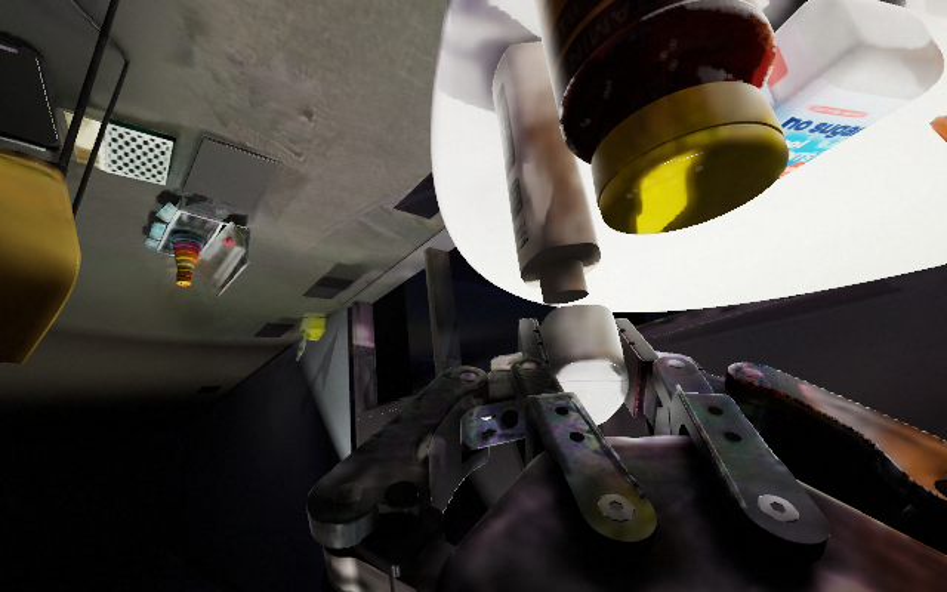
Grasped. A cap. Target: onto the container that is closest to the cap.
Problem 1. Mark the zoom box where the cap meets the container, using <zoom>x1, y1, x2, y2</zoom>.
<zoom>510, 240, 670, 400</zoom>
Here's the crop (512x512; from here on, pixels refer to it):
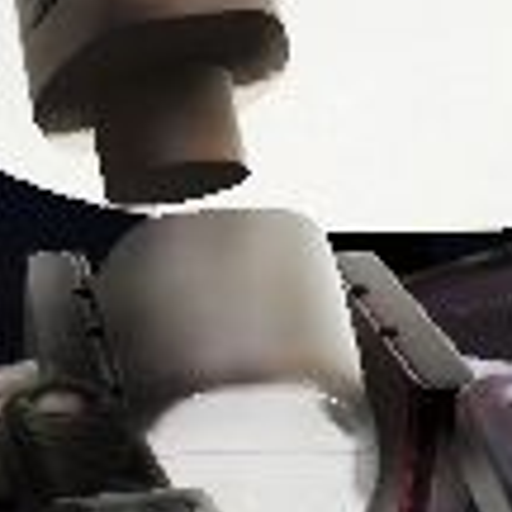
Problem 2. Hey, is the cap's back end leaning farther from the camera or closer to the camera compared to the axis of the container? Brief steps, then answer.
If it were straight, the cap would be seen about 81° from end-on
It's seen about 53° from end-on
Its back end leans 81 - 53 = 28° closer to the camera, so its leading end points farther from the camera
Answer: closer
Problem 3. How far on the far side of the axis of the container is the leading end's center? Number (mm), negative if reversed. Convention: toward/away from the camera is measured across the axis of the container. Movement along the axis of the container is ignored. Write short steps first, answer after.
Leading end at (204, 335), container at (178, 185)
Gap along the axis ≈ 18.6 mm
Pushed straight on, it lands at (176, 189)
Its miss has a component of 4.2 px farther from the camera
Scale that way ≈ 2.15 px/mm
Offset = 4.2 / 2.15 = 2.0 mm
Answer: 2.0
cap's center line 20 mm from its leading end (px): (234, 480)
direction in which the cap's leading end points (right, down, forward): [0.01, -0.71, 0.70]
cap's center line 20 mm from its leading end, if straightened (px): (237, 505)
